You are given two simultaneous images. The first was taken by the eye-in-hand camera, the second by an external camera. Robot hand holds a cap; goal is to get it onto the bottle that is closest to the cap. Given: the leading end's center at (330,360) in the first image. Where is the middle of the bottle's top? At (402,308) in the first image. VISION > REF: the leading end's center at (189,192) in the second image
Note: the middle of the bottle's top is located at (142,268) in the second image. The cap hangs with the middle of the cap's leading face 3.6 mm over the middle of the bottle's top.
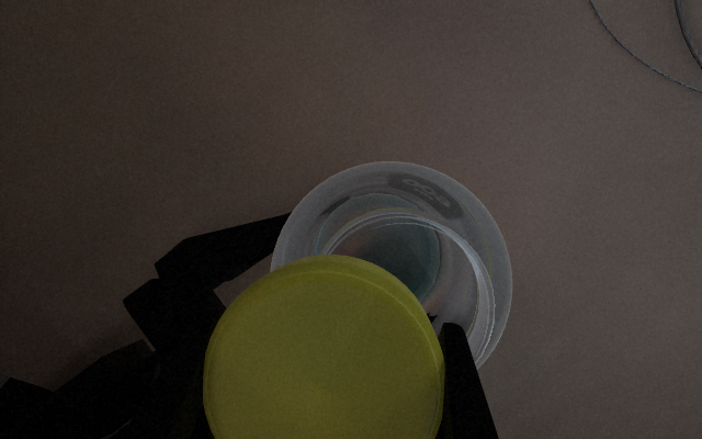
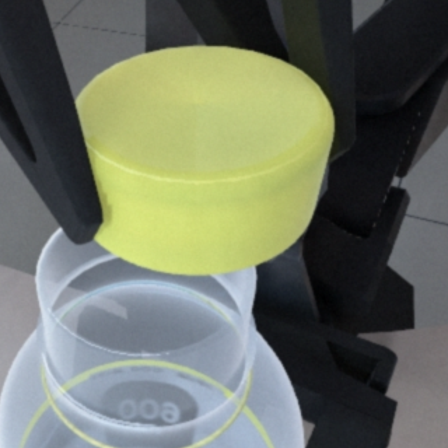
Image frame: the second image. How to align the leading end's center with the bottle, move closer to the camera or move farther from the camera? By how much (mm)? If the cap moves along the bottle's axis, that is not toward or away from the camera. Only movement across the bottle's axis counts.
15.7 mm closer
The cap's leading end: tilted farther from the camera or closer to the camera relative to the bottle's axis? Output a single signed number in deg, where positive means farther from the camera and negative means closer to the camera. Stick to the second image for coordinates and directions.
-2
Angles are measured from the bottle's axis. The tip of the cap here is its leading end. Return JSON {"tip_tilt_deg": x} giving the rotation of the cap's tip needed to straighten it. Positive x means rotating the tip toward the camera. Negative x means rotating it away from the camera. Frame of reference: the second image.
{"tip_tilt_deg": -2}
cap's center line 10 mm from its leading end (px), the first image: (326,374)
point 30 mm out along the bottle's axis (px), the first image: (414,336)
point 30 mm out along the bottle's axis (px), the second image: (143,121)
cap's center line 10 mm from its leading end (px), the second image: (192,146)
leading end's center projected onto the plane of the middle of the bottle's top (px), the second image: (188,207)
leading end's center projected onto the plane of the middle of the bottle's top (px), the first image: (331,356)
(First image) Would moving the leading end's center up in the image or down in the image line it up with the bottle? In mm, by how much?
9.8 mm up
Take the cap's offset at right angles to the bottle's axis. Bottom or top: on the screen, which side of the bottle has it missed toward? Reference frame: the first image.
bottom
